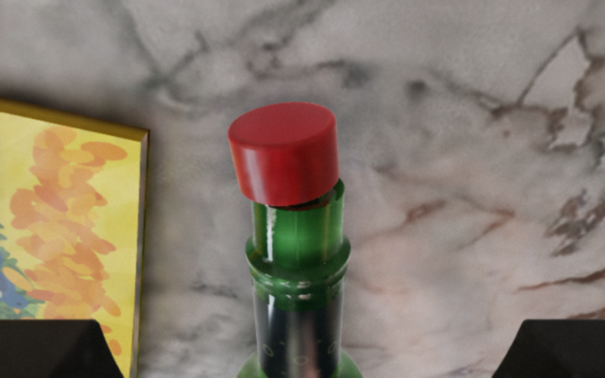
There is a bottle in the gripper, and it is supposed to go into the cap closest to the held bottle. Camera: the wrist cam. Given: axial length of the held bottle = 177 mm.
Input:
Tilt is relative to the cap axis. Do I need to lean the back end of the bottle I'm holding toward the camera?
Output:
No.
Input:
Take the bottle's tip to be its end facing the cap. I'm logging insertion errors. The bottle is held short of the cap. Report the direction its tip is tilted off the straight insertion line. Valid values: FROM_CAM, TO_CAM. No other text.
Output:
FROM_CAM
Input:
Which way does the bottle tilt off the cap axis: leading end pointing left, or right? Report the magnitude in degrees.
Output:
Right, 6°
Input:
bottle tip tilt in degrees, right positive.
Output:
6
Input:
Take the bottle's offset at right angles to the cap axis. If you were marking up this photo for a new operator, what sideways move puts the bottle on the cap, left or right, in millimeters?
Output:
Left, 2 mm
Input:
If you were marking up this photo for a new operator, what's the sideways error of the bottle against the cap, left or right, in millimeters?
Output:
Right, 2 mm
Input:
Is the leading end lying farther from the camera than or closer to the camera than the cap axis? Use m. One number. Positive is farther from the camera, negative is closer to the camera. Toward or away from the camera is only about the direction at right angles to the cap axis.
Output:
0.000
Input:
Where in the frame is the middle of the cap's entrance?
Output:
(289, 176)
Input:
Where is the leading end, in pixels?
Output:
(297, 186)
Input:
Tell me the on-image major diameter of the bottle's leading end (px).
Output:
94 px
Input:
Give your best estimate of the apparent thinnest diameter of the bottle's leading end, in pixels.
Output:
45 px
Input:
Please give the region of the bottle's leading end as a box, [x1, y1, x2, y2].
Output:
[250, 166, 344, 211]
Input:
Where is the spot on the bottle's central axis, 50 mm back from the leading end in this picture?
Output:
(299, 332)
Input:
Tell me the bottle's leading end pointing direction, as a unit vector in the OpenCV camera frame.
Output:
[0.00, -0.88, -0.48]
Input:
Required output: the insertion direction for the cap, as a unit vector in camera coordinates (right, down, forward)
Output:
[-0.11, -0.83, -0.55]
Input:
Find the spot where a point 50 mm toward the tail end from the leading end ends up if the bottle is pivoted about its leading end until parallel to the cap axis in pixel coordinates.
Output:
(316, 320)
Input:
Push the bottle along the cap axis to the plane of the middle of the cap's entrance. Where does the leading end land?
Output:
(295, 174)
